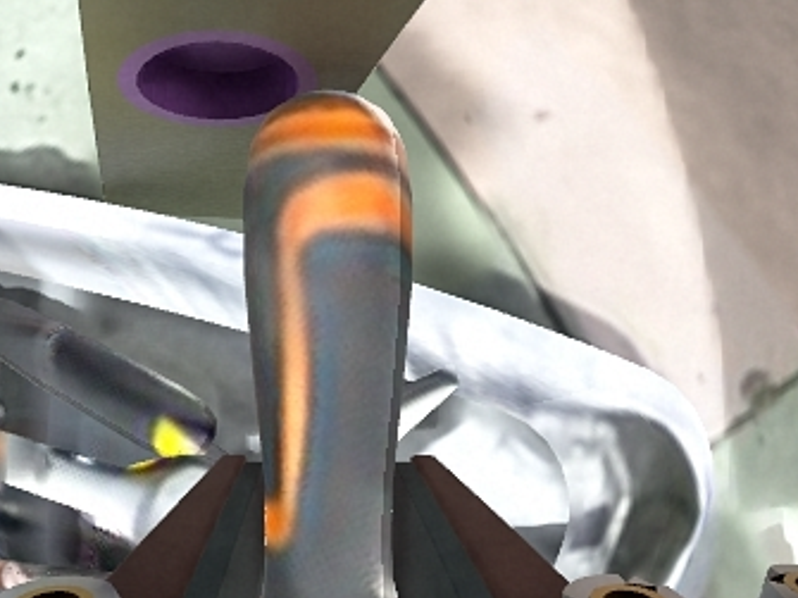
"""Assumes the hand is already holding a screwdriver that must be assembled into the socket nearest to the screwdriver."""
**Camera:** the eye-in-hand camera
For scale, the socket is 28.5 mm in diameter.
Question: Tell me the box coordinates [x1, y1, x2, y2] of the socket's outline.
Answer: [136, 41, 299, 119]

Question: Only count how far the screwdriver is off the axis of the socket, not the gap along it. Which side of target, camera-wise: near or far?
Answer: Near.

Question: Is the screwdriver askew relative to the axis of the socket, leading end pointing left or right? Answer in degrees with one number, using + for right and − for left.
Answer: -1

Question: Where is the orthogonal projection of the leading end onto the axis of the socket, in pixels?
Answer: (216, 105)

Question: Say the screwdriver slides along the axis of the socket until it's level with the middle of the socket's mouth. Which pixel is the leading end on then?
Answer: (326, 80)

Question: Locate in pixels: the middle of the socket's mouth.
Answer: (217, 84)

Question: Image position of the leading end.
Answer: (326, 101)

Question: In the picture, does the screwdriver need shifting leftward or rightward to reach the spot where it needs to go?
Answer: It needs shifting leftward.

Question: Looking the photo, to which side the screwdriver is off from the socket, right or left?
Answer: Right

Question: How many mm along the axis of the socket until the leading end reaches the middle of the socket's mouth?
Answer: 4 mm

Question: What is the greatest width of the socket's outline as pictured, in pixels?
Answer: 163

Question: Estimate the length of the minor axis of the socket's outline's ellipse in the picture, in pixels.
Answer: 78

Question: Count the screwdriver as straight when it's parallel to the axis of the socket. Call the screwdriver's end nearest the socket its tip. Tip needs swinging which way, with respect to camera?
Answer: Away from the camera.
